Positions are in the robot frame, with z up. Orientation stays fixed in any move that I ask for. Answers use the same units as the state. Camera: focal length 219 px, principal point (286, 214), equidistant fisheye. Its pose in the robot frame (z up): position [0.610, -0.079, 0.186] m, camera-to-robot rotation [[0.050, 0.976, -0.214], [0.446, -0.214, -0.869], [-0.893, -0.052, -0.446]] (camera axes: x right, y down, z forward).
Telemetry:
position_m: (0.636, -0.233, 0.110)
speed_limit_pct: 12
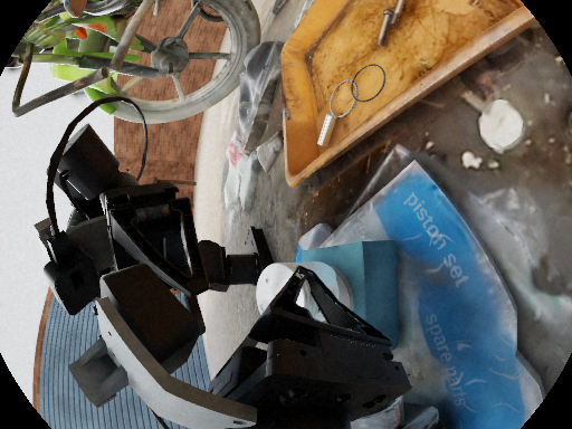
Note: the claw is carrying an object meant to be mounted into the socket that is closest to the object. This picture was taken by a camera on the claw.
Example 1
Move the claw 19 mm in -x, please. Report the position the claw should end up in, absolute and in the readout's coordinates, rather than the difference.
(0.617, -0.233, 0.110)
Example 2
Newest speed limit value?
12%
